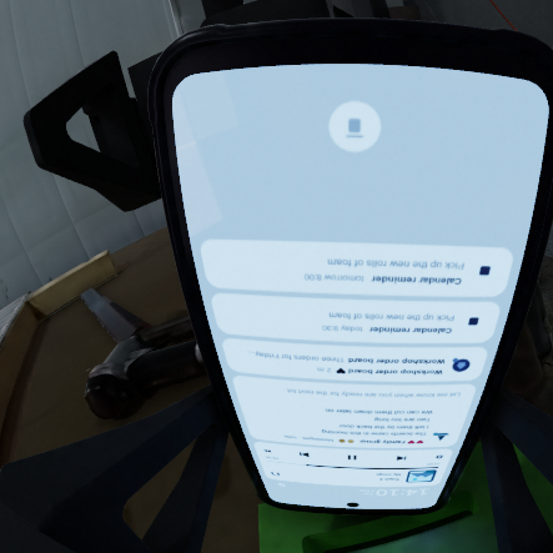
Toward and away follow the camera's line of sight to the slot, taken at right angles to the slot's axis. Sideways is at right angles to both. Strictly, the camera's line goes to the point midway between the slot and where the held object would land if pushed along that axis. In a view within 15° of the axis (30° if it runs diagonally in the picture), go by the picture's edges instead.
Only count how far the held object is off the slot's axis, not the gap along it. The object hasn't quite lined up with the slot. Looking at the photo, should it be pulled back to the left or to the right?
It should be pulled back to the right.
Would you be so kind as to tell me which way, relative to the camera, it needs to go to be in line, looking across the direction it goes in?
Toward the camera
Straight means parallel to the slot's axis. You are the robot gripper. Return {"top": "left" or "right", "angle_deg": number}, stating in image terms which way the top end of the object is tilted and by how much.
{"top": "right", "angle_deg": 13}
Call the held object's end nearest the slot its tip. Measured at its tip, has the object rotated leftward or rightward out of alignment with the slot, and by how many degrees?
Leftward, 13°
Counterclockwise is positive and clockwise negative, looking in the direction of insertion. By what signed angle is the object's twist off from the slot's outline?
-13°
